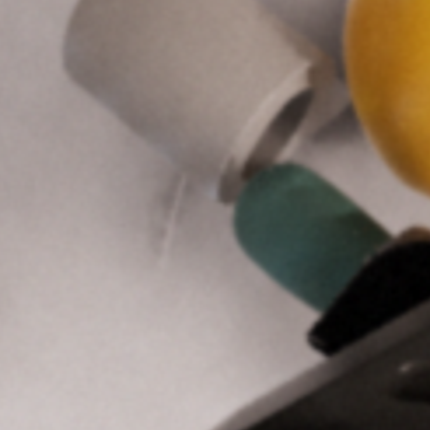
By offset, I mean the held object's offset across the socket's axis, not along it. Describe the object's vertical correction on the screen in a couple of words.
Move it up
